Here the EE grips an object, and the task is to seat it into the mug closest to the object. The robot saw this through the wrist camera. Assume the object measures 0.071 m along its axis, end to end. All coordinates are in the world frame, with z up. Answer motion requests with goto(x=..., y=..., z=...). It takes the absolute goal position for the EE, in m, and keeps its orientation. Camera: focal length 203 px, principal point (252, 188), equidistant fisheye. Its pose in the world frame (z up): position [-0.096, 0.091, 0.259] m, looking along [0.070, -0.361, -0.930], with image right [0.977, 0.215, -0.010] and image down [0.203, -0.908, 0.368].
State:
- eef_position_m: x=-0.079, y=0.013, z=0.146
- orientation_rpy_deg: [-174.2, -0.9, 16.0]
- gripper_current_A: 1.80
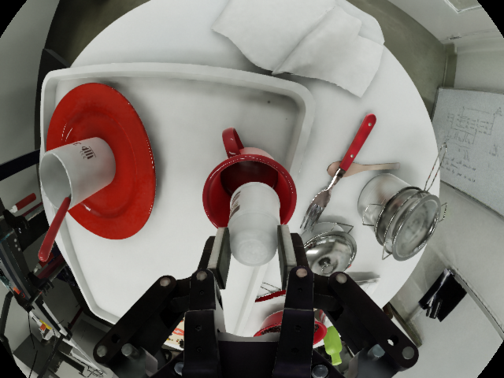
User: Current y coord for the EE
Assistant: 0.013
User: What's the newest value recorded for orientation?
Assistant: [-174.2, -0.9, 16.0]
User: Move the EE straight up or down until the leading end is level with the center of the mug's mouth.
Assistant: goto(x=-0.079, y=0.013, z=0.139)
